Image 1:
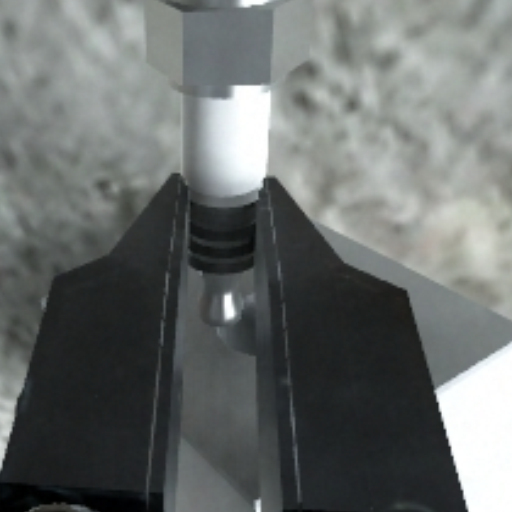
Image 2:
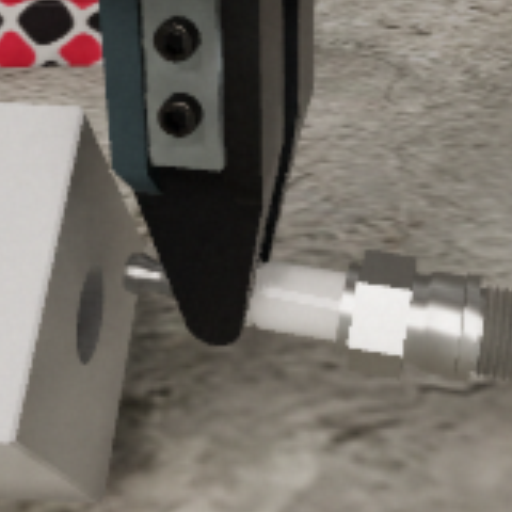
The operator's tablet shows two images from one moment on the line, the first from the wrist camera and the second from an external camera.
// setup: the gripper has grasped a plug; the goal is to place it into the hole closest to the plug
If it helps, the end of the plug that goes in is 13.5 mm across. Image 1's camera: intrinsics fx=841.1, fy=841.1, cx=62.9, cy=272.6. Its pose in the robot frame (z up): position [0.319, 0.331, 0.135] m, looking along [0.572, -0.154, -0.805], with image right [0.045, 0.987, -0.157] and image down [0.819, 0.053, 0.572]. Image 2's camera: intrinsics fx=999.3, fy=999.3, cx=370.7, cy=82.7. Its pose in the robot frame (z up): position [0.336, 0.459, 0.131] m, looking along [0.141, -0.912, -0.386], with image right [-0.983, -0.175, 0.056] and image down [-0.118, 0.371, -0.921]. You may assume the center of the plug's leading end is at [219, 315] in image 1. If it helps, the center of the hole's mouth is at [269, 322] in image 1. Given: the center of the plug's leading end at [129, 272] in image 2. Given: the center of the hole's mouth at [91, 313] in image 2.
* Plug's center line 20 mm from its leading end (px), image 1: [223, 185]
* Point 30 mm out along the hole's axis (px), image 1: [251, 131]
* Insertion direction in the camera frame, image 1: [0.21, 0.82, 0.54]
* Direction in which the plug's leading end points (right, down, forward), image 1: [0.08, 0.84, 0.53]
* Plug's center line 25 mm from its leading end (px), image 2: [286, 297]
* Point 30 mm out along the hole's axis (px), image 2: [289, 323]
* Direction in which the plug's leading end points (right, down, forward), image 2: [-0.99, -0.14, 0.09]
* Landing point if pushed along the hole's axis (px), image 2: [101, 270]
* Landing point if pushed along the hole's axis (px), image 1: [223, 339]
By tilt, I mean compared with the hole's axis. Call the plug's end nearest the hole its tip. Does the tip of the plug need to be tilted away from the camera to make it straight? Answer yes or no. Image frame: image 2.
no
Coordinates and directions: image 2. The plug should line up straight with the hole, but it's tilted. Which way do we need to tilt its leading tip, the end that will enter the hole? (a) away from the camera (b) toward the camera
b
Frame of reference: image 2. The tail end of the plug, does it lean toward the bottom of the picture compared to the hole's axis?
Yes
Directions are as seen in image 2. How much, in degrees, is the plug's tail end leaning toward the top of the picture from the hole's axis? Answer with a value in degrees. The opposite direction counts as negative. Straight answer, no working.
-6
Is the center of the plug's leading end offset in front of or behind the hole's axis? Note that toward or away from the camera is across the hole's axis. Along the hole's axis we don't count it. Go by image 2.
Behind
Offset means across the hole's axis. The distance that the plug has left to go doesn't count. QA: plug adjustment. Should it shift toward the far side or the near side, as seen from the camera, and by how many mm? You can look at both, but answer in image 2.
Near side, 3.4 mm
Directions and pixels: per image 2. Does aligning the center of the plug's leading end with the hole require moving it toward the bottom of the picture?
Yes
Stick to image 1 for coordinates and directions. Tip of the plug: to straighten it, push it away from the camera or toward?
Away
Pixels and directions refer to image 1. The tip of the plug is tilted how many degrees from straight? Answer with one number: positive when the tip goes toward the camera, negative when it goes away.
+2°
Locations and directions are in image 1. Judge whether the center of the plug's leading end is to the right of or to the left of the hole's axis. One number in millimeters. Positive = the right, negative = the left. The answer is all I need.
-6.7
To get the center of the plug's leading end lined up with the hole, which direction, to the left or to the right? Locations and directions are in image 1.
Right
